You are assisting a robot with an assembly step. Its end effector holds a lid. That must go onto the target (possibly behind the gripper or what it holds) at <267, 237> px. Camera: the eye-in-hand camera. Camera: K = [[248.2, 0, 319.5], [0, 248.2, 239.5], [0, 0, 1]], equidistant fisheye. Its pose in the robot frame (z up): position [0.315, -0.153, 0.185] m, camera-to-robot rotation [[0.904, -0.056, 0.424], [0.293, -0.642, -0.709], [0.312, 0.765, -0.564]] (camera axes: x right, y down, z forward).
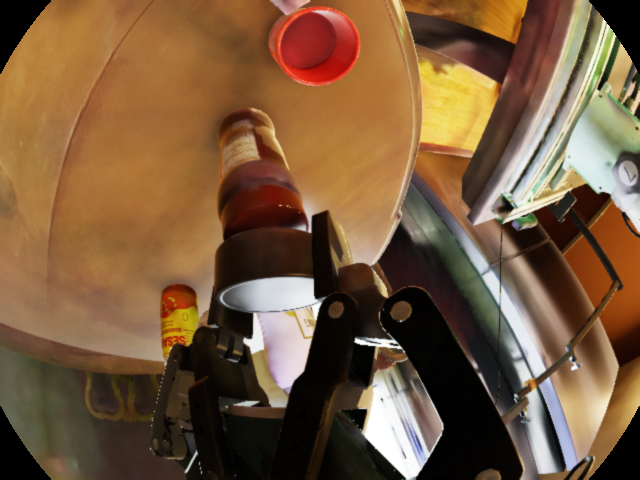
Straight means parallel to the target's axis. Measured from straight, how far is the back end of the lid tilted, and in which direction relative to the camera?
7°, away from the camera
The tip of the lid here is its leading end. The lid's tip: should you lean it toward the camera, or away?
away
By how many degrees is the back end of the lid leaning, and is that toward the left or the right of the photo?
9°, toward the left.
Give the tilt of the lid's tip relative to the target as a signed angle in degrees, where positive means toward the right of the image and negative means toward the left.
+9°
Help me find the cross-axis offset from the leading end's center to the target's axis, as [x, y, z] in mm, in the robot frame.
[0.2, -0.4, 0.0]
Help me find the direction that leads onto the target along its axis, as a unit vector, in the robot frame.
[0.00, 0.00, -1.00]
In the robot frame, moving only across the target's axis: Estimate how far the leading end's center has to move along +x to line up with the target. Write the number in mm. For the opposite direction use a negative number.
0
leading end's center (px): [272, 257]
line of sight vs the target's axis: 51°
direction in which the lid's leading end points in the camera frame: [-0.15, -0.86, 0.48]
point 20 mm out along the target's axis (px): [277, 273]
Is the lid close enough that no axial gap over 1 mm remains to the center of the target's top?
no
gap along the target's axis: 12 mm
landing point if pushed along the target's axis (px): [267, 236]
